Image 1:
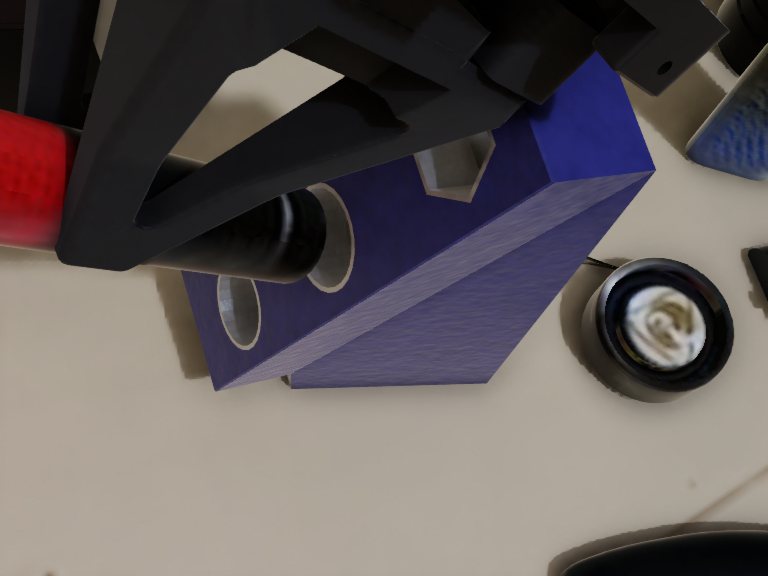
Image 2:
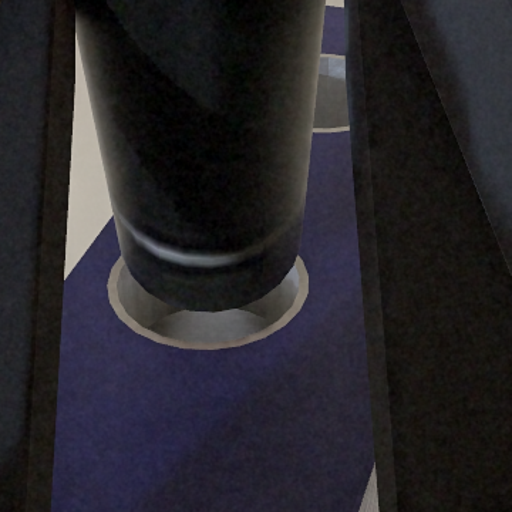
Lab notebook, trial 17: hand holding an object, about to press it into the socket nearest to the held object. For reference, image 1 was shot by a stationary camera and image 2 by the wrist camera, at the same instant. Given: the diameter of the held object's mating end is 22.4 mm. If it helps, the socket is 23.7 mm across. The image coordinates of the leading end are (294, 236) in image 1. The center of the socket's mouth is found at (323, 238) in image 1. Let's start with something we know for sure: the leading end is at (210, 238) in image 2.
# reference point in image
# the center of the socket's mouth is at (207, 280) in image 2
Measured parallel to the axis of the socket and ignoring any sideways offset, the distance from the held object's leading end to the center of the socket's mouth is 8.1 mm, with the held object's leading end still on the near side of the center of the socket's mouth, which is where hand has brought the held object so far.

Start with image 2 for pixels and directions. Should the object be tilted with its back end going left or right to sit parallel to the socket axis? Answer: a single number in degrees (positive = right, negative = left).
1
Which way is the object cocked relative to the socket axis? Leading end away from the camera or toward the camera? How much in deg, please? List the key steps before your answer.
If it were straight, the object would be seen about 53° from end-on
It's seen about 31° from end-on
Its back end leans 53 - 31 = 22° toward the camera, so its leading end points away from the camera
Answer: Away, 22°
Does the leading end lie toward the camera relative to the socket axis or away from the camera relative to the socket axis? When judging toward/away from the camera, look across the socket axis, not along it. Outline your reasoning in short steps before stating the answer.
Image 2: leading end at (210, 238), socket at (207, 280)
Image 1: leading end at (294, 236), socket at (323, 238)
Let g be the gap along the axis, d the offset away from image 2's camera, and s the offset to the right in image 2
s ≈ 0.5 mm
In image 2 it looks 5.3 mm out along the axis: 0.78 g + 0.63 d = 5.3
In image 1 it looks -1.4 mm across the axis (down is positive): 0.62 d - 0.78 s = -1.4
Solving: g = 8.1 mm, d = -1.6 mm
Answer: Toward
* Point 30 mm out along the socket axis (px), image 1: (206, 254)
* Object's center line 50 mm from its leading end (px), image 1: (111, 200)
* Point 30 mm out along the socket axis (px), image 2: (200, 70)
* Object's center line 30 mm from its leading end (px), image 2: (201, 77)
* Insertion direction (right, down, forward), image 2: [0.02, 0.74, 0.68]
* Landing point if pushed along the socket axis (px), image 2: (211, 288)
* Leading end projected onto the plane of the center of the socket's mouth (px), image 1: (324, 232)
